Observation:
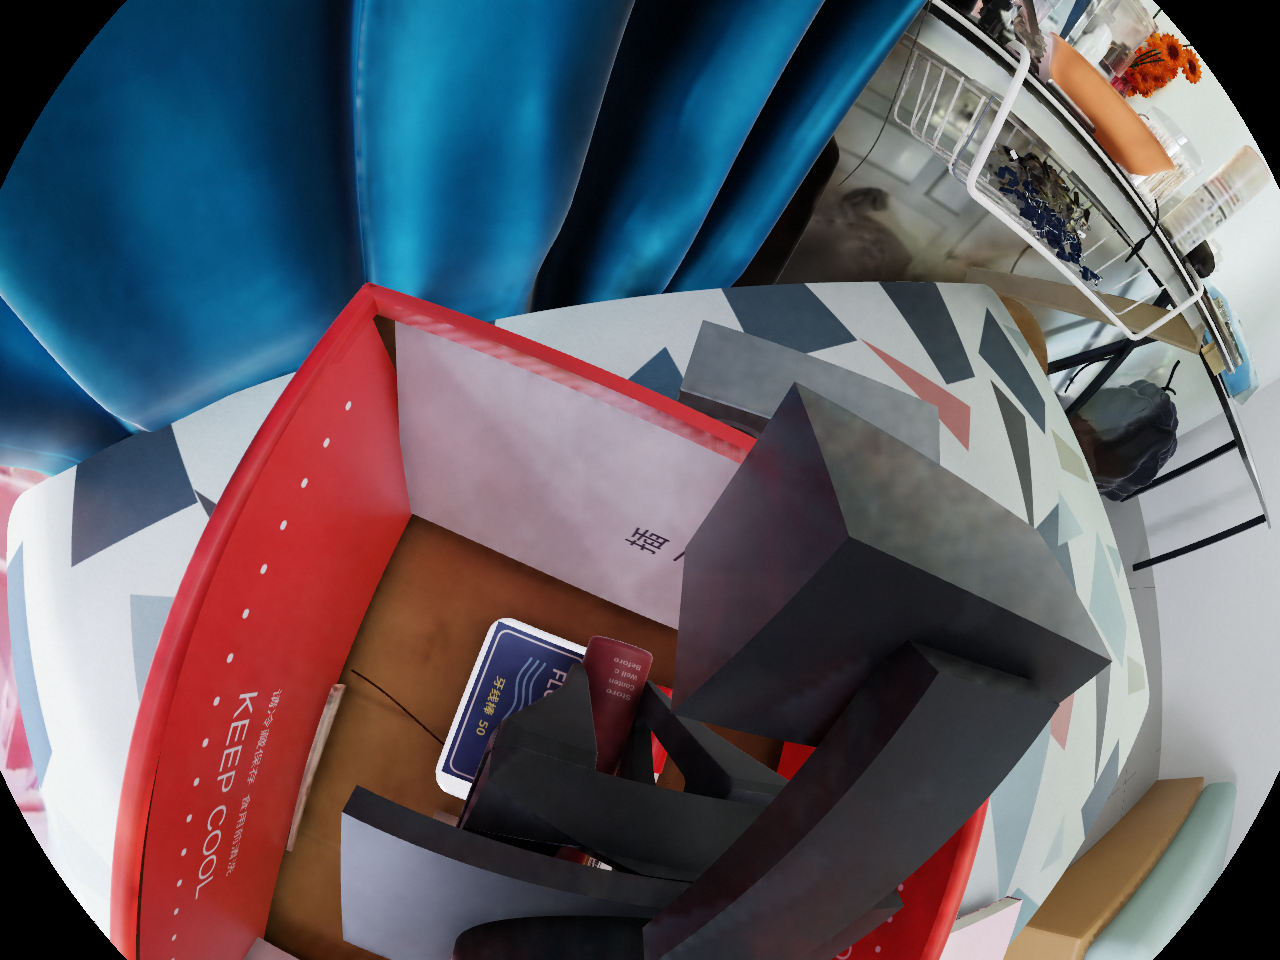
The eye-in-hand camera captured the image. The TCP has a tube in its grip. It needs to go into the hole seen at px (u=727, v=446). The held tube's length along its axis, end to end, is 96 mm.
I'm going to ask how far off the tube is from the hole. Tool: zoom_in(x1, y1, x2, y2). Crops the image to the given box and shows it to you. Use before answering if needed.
zoom_in(400, 330, 930, 860)
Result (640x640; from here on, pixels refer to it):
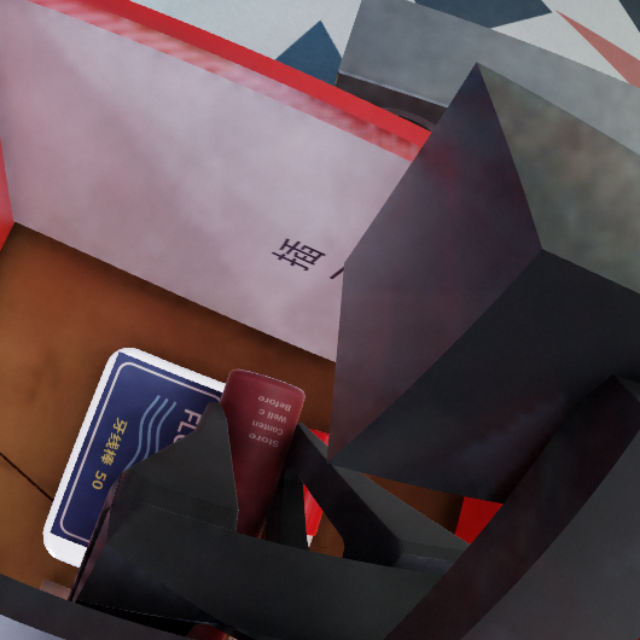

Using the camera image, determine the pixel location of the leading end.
(269, 379)

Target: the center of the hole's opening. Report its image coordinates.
(395, 140)

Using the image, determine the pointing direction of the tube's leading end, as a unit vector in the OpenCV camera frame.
[0.30, -0.86, 0.41]

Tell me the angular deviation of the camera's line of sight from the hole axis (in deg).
58 deg

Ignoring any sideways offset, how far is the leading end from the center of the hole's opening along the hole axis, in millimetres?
75.7 mm

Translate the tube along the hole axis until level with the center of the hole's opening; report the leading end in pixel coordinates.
(340, 154)

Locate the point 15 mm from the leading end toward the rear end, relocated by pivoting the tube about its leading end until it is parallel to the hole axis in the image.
(252, 429)

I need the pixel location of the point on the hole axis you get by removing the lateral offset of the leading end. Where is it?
(325, 389)

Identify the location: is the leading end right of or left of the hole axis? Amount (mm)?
left, 15.3 mm

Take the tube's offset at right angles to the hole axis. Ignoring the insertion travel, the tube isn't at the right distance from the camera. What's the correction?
Bring it closer to the camera.

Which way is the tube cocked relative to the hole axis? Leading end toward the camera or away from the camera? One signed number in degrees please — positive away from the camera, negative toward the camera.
-1
